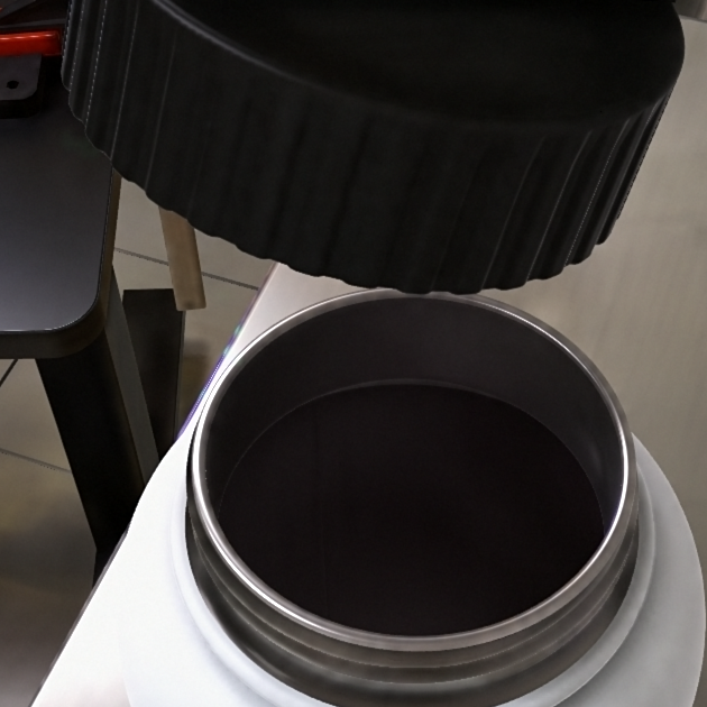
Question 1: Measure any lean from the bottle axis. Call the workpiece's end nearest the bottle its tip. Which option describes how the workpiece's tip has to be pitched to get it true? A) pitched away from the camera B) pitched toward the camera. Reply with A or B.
A
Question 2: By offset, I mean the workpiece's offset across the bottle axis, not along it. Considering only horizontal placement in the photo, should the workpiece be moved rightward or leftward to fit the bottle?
It should be moved rightward.
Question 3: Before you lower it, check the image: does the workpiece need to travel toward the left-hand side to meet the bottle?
No
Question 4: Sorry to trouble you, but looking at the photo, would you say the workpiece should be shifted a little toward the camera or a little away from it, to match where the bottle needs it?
toward
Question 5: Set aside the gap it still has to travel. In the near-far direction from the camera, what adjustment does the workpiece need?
Move it nearer the camera.
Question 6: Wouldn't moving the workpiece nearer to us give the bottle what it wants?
Yes
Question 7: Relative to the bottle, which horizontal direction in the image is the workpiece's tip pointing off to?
Left
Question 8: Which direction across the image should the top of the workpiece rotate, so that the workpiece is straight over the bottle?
Left
